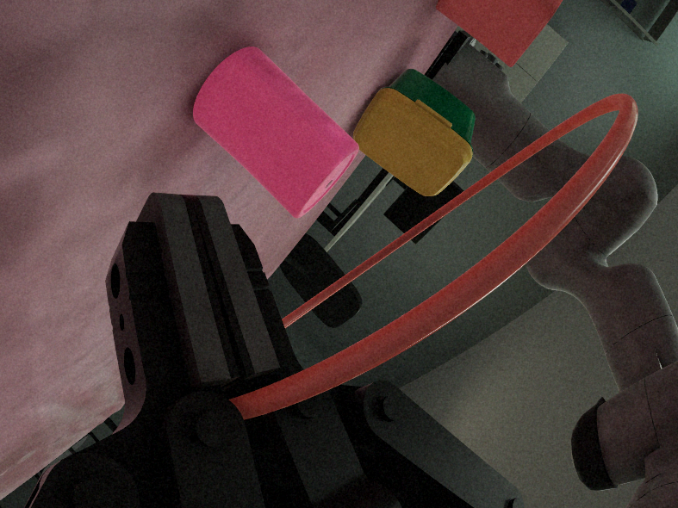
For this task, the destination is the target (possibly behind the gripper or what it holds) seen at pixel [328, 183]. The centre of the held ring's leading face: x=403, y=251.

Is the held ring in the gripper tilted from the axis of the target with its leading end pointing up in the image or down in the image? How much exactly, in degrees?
Up, 13 degrees
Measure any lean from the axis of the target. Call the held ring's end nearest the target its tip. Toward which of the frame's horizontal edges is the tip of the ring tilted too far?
Toward the top edge
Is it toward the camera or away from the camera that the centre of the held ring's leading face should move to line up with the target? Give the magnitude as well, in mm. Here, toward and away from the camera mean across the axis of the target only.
Hard to tell from this view: somewhere between 7.0 mm toward and 4.0 mm away. A closer look or another angle would help.
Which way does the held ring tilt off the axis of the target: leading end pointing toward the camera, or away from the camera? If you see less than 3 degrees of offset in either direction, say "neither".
neither
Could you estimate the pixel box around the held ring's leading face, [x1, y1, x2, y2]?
[178, 91, 628, 410]
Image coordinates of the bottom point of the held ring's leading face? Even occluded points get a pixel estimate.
x=204, y=375
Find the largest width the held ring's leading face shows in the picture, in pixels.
551 px
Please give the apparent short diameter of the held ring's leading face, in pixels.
69 px
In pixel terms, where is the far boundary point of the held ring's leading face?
x=392, y=241
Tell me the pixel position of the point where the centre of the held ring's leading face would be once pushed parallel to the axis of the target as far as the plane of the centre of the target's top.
x=329, y=183
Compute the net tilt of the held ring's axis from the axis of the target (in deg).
13 degrees
